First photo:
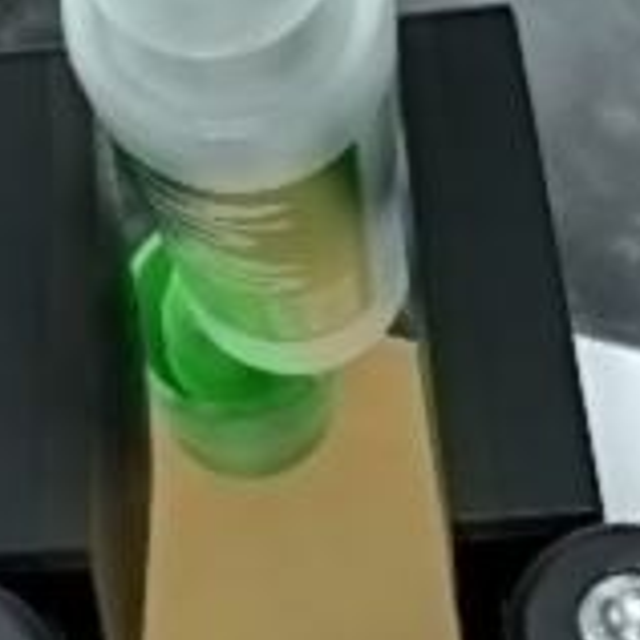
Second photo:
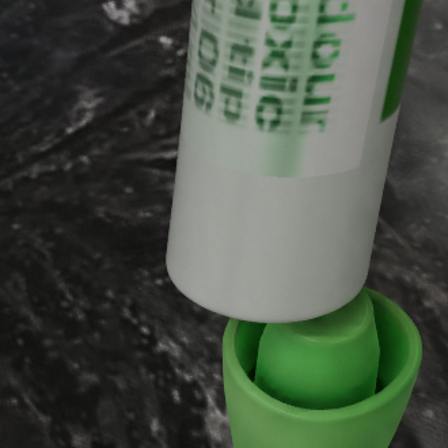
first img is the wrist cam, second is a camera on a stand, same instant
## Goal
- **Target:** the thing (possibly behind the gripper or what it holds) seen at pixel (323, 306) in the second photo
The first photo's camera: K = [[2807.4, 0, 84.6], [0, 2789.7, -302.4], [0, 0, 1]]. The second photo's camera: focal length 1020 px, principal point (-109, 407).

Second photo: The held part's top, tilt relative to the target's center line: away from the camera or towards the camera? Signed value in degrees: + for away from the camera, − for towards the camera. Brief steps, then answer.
If it were straight, the held part would be seen about 44° from end-on
It's seen about 56° from end-on
Its top leans 56 - 44 = 12° away from the camera, so its bottom points towards the camera
=> 12
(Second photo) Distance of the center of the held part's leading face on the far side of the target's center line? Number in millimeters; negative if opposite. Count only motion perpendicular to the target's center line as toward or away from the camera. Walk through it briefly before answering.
The second photo: bottom at (263, 268), target at (323, 306)
The first photo: bottom at (294, 257), target at (224, 285)
Let g be the gap along the axis, d the offset away from the second photo's camera, and s the offset to the right in the second photo
s ≈ -5.7 mm
In the second photo it looks 3.2 mm out along the axis: 0.67 g + 0.74 d + 0.03 s = 3.2
In the first photo it looks 0.9 mm out along the axis: 0.34 g - 0.92 d - 0.18 s = 0.9
Solving: g = 3.5 mm, d = 1.4 mm
=> 1.4
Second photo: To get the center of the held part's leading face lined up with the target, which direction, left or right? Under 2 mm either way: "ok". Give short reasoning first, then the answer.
Bottom at (263, 268), target at (323, 306)
Gap along the axis ≈ 3.5 mm
Pushed straight on, it lands at (261, 293)
Its miss has a component of 62.6 px left
Scale that way ≈ 10.91 px/mm
Offset = 62.6 / 10.91 = 5.7 mm
=> Right
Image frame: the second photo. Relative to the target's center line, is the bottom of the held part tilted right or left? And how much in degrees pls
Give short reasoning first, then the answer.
Bottom at (263, 268)
20 mm back along its center line: (292, 71)
If it were straight, that would be at (271, 97)
The difference has a component of 17.9 px right
At about 12.86 px/mm, that's 17.9 / 12.86 = 1.4 mm
Its top leans asin(1.4 / 20) = 4° that way, so its bottom points left
=> Left, 4°
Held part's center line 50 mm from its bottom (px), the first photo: (264, 142)
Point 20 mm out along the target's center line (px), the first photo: (203, 193)
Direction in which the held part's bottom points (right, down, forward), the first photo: [0.11, 0.33, 0.94]
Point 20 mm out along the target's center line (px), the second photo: (343, 141)
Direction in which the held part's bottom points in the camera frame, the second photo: [0.12, 0.74, 0.66]
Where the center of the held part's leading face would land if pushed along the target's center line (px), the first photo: (296, 272)
